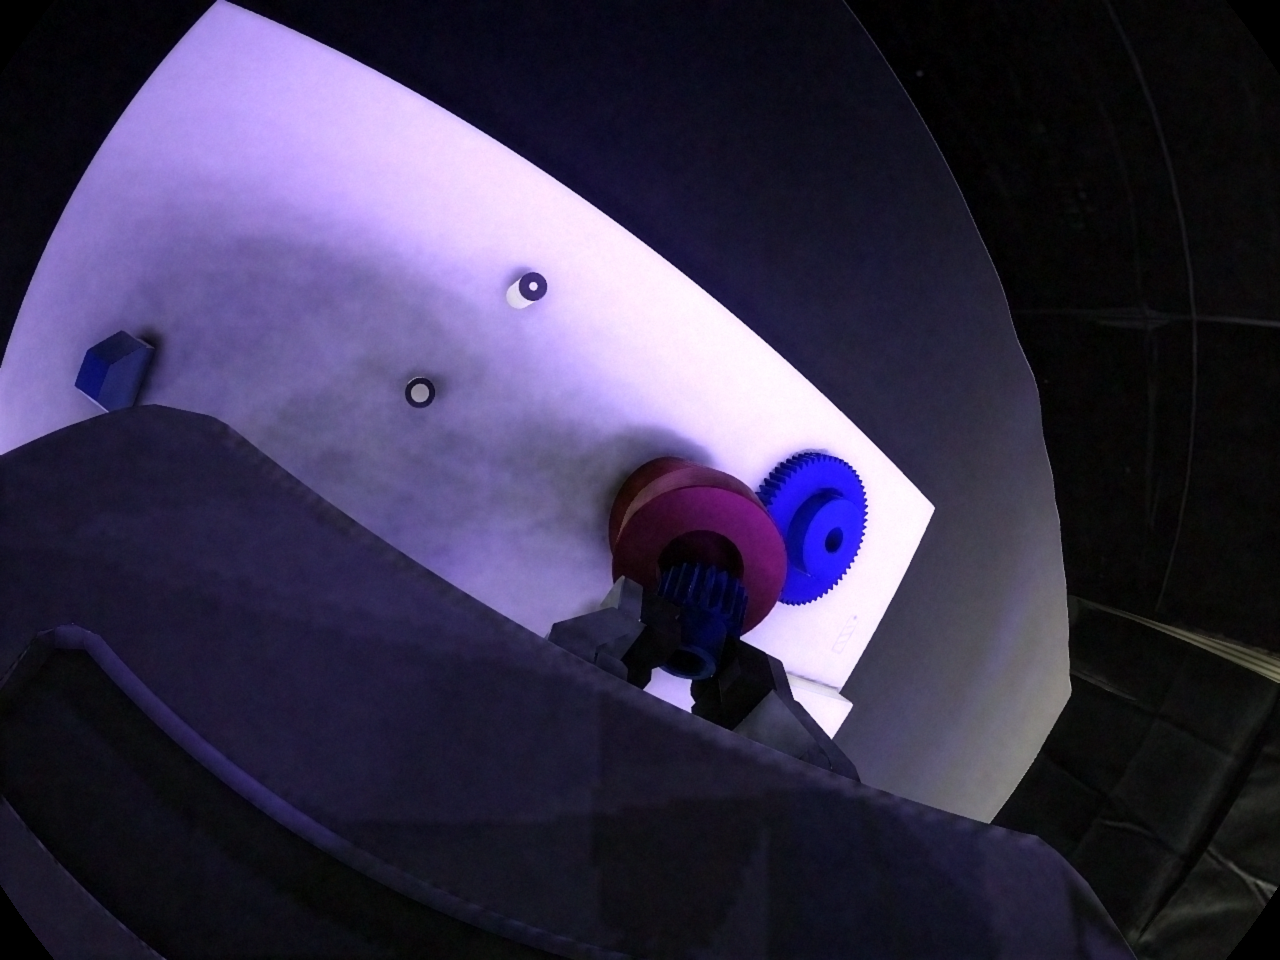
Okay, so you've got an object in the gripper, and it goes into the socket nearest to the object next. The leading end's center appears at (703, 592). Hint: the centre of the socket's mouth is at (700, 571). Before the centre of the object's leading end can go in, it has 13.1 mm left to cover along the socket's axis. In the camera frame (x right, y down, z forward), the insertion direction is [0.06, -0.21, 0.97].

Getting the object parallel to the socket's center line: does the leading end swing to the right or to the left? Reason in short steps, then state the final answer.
Leading end at (703, 592)
20 mm back along its center line: (683, 661)
If it were straight, that would be at (708, 632)
The difference has a component of 28.8 px to the left
At about 4.62 px/mm, that's 28.8 / 4.62 = 6.2 mm
Its tail end leans asin(6.2 / 20) = 18° that way, so its leading end points to the right
Answer: Left

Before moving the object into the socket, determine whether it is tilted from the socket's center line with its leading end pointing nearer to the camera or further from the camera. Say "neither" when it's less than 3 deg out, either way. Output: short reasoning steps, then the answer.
Leading end at (703, 592)
20 mm back along its center line: (683, 661)
If it were straight, that would be at (708, 632)
The difference has a component of 32.1 px further from the camera
At about 3.9 px/mm, that's 32.1 / 3.9 = 8.2 mm
Its tail end leans asin(8.2 / 20) = 24° that way, so its leading end points nearer to the camera
Answer: Nearer

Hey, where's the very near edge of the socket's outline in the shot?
(694, 530)

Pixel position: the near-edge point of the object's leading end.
(692, 562)

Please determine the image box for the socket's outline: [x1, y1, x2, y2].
[656, 530, 744, 611]

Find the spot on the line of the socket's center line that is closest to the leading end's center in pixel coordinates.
(703, 592)

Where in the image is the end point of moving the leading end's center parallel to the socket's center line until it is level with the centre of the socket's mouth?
(700, 572)
